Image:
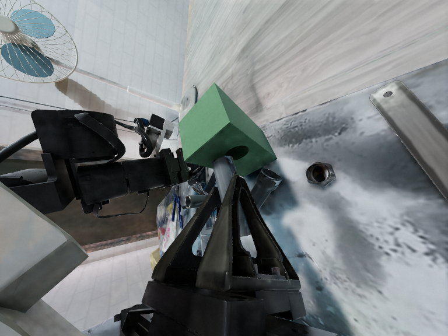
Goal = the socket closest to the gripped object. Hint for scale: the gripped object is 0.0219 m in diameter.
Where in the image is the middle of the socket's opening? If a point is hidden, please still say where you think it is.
(236,153)
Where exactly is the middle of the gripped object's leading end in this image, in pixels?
(222,160)
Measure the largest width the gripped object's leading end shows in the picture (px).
21 px
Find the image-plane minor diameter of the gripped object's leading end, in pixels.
8 px
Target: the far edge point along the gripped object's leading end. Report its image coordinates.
(223,163)
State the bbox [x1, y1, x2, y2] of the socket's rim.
[224, 145, 248, 160]
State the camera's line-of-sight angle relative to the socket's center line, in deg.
60 degrees
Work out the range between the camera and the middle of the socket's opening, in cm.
13.6 cm
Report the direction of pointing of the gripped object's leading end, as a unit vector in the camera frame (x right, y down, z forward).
[-0.25, -0.91, 0.33]
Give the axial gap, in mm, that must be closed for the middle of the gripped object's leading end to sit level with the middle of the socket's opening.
3 mm
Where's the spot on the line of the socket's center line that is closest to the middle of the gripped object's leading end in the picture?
(237,155)
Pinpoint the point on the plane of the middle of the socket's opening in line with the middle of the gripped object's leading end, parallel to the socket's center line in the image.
(221,158)
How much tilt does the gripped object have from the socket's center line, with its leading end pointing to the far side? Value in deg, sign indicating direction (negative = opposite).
-7
